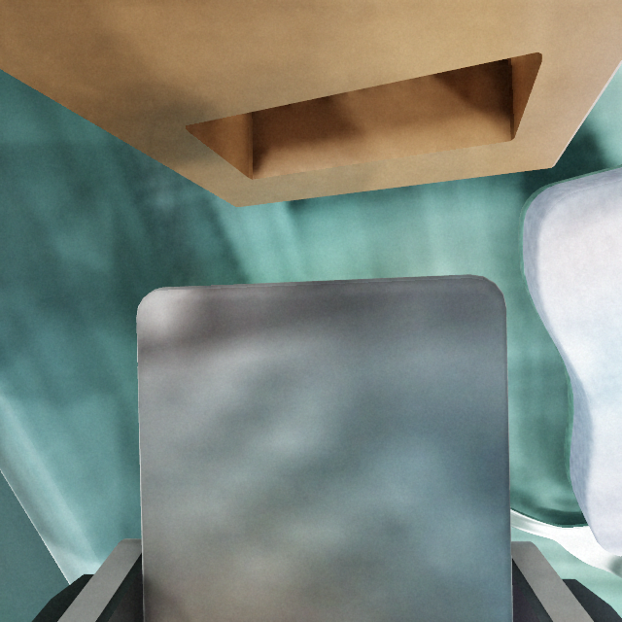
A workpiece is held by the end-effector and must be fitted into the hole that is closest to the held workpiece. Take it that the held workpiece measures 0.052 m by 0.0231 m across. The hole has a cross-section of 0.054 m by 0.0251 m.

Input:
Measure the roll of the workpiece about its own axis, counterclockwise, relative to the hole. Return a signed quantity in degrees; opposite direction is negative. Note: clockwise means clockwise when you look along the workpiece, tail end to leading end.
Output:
-2.2
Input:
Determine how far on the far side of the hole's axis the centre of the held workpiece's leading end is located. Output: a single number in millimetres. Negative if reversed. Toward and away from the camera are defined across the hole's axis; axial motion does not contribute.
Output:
-5.2
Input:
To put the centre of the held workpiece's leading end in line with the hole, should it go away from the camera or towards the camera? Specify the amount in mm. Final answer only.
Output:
away, 5.2 mm
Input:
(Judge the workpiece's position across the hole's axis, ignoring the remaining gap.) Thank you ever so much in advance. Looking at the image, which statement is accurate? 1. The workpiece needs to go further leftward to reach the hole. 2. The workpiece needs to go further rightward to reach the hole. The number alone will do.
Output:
2
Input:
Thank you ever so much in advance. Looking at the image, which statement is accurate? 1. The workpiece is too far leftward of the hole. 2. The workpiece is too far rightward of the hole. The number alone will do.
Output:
1
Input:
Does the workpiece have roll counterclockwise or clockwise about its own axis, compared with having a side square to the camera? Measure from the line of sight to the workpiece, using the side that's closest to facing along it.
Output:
counterclockwise
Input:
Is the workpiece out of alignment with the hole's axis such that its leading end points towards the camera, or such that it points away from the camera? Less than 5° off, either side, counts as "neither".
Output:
neither
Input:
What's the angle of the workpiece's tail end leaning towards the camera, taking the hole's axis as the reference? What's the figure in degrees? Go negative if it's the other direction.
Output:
-2.8
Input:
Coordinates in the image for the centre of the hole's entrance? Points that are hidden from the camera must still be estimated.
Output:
[355, 133]
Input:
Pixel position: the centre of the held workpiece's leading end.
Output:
[317, 285]
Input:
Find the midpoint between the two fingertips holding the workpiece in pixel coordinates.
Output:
[323, 601]
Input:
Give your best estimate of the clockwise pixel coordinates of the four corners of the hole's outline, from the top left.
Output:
[181, 126], [546, 50], [513, 140], [250, 179]
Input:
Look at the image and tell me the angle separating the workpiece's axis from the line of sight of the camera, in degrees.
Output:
86.2°
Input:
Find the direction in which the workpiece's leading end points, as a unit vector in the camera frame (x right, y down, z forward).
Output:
[-0.02, -1.00, 0.00]
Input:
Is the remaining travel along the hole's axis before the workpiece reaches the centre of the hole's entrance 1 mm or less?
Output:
no
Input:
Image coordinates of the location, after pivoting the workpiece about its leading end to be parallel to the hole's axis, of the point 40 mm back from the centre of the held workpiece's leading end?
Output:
[321, 540]
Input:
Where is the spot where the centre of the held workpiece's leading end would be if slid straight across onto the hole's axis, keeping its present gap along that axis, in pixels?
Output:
[358, 288]
